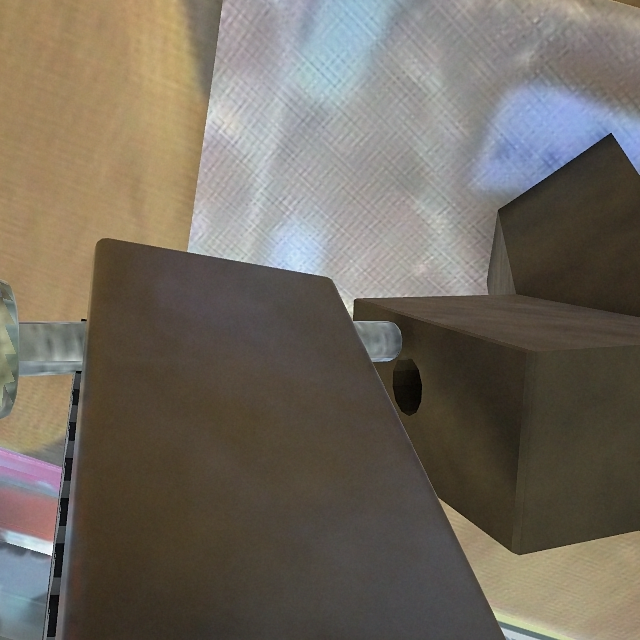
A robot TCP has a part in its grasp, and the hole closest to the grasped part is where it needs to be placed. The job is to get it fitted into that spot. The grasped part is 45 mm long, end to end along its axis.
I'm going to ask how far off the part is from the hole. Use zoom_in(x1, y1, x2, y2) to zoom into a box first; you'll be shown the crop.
zoom_in(260, 230, 480, 450)
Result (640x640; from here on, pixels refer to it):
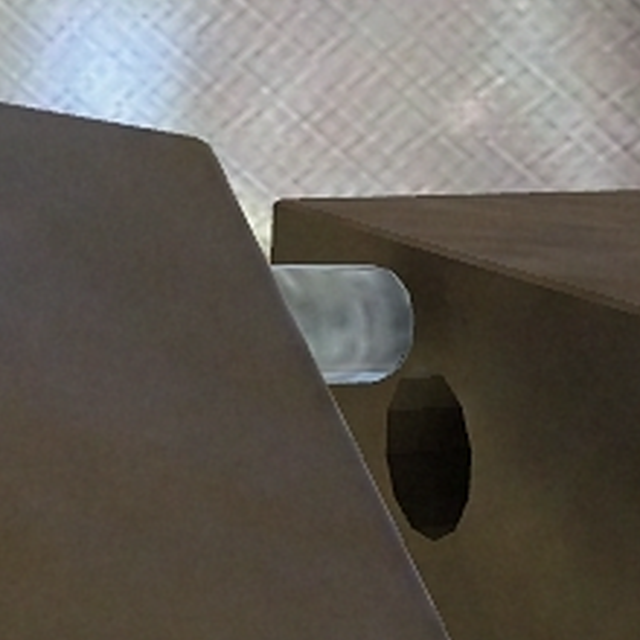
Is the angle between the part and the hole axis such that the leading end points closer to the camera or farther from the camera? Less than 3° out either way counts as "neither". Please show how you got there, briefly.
Leading end at (383, 322)
10 mm back along its center line: (176, 326)
If it were straight, that would be at (157, 334)
The difference has a component of 16.5 px closer to the camera
At about 9.58 px/mm, that's 16.5 / 9.58 = 1.7 mm
Its back end leans asin(1.7 / 10) = 10° that way, so its leading end points farther from the camera
Final answer: farther
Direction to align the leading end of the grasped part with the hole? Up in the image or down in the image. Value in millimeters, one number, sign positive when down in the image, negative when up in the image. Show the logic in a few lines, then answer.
Leading end at (383, 322), hole at (426, 452)
Gap along the axis ≈ 1.8 mm
Pushed straight in, it lands at (422, 320)
Its miss has a component of 132.3 px up in the image
Scale that way ≈ 24.21 px/mm
Offset = 132.3 / 24.21 = 5.5 mm
Final answer: 5.5
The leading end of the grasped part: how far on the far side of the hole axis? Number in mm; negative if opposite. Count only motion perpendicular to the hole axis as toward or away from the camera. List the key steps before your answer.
Leading end at (383, 322), hole at (426, 452)
Gap along the axis ≈ 1.8 mm
Pushed straight in, it lands at (422, 320)
Its miss has a component of 6.1 px closer to the camera
Scale that way ≈ 11.86 px/mm
Offset = 6.1 / 11.86 = 0.5 mm
Final answer: -0.5
